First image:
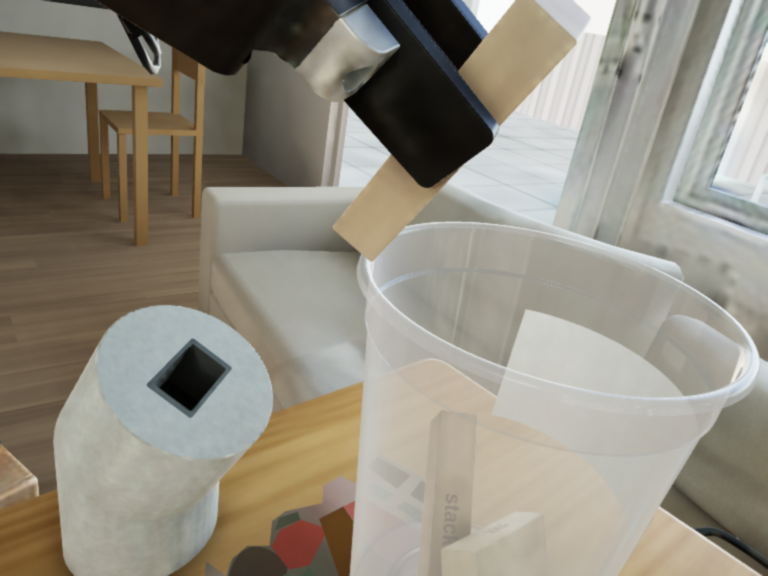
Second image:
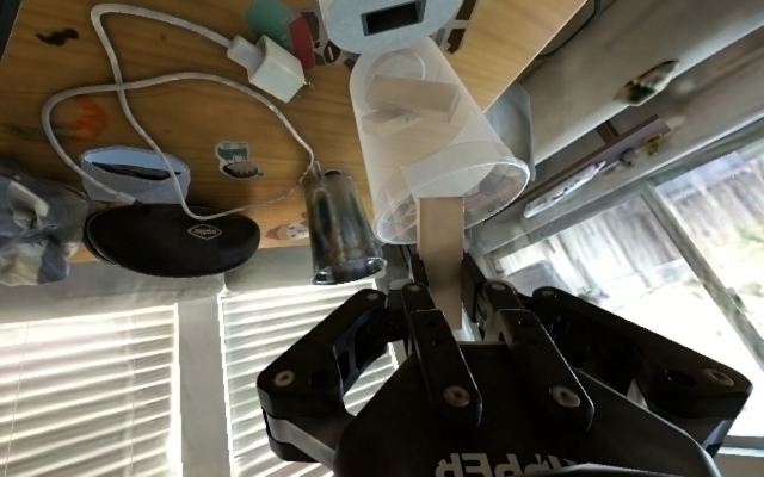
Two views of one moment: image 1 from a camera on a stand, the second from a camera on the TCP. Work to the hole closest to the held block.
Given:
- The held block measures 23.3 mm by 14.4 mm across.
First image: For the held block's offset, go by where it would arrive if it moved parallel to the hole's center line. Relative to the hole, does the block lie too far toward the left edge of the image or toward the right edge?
It lies too far toward the right edge.
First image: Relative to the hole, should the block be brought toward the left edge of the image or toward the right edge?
It should be brought toward the left edge.
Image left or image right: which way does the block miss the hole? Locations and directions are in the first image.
Image right
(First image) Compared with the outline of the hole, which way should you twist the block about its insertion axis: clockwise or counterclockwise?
Twist it counterclockwise.
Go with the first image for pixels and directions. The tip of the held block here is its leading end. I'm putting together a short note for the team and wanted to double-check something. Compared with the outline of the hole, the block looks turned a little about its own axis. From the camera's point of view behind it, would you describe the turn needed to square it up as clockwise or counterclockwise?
Counterclockwise
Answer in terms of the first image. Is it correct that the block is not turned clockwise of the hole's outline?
No
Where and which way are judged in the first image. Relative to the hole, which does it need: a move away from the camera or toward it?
toward
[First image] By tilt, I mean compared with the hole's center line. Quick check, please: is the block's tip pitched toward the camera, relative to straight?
No
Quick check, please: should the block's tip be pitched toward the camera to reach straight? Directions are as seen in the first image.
Yes
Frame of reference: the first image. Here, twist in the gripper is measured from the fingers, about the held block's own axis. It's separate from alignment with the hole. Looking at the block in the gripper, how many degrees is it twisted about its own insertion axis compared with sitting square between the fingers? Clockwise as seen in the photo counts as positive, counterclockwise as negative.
1.9°
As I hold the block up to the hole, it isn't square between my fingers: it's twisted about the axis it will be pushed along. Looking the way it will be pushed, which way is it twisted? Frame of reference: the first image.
Clockwise
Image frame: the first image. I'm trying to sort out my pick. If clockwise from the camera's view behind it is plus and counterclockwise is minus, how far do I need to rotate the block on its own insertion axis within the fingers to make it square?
-1.9°
